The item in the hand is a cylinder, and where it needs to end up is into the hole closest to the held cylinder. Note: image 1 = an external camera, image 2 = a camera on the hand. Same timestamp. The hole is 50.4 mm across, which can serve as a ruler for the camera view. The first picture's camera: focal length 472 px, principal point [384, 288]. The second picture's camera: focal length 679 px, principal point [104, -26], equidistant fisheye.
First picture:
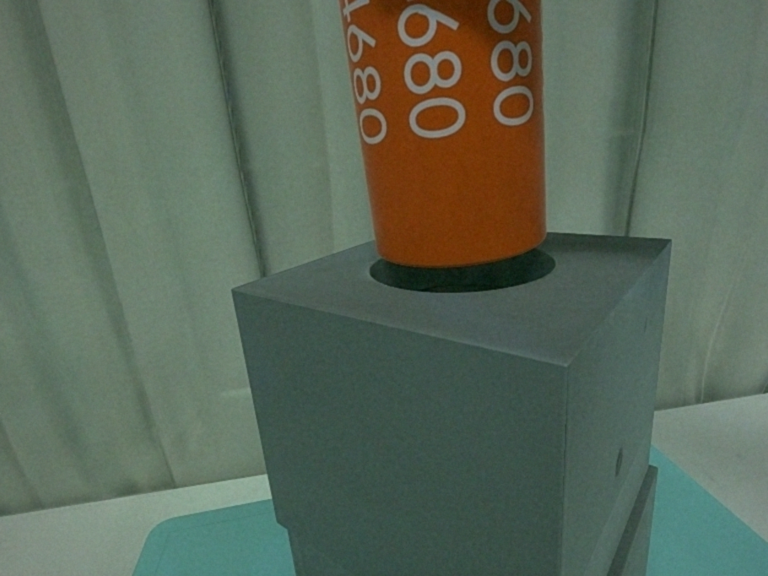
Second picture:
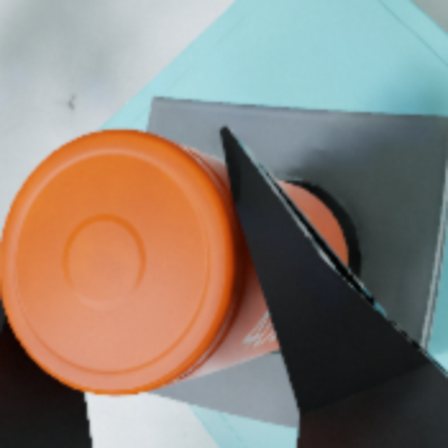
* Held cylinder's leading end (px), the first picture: [458, 240]
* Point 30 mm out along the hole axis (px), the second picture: [236, 267]
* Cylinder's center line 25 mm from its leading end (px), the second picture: [228, 265]
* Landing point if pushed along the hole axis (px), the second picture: [269, 264]
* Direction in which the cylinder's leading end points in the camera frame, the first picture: [0.14, 0.93, 0.35]
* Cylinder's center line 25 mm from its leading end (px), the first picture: [450, 147]
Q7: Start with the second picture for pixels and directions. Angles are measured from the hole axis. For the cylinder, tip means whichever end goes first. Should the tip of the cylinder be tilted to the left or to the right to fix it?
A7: The tip should be tilted to the left.
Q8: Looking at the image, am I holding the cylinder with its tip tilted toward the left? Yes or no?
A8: No
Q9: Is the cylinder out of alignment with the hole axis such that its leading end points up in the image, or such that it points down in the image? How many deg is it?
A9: 1 degree down
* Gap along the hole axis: 6.5 mm
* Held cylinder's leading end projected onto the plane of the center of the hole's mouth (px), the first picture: [459, 262]
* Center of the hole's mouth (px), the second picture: [269, 264]
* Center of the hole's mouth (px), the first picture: [459, 263]
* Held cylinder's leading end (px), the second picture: [263, 265]
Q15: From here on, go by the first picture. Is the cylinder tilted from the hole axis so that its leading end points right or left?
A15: Right
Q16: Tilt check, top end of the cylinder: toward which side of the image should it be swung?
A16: Right
